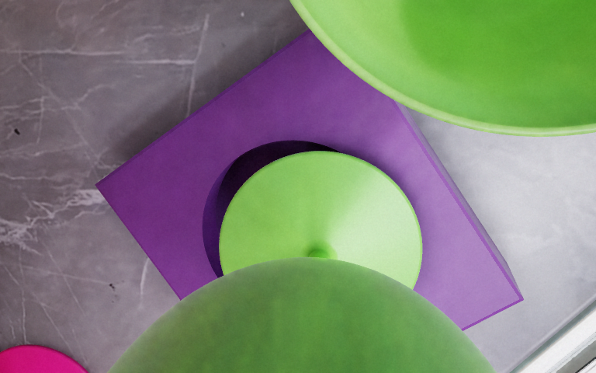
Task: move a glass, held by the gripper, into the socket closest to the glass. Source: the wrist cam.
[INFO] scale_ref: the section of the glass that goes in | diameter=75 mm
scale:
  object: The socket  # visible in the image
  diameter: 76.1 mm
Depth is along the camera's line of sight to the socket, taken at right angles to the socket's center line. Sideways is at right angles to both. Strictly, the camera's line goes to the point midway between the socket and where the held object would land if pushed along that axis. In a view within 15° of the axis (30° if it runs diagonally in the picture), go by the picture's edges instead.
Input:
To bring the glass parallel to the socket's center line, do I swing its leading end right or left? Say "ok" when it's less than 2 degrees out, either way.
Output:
right

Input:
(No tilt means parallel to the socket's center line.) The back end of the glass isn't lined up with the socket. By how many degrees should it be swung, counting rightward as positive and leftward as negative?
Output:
-5°

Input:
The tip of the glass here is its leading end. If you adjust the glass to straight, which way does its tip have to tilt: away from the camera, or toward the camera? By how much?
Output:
Toward the camera, 3 degrees

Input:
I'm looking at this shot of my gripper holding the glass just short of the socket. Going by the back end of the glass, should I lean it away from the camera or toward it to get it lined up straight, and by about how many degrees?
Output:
Away from the camera, 3°
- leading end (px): [319, 250]
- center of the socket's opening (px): [295, 235]
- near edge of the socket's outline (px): [331, 148]
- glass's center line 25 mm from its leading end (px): [318, 276]
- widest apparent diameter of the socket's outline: 194 px
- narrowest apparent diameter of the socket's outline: 180 px
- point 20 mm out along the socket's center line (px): [286, 254]
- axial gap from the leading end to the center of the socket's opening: 11.5 mm
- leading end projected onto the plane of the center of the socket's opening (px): [323, 239]
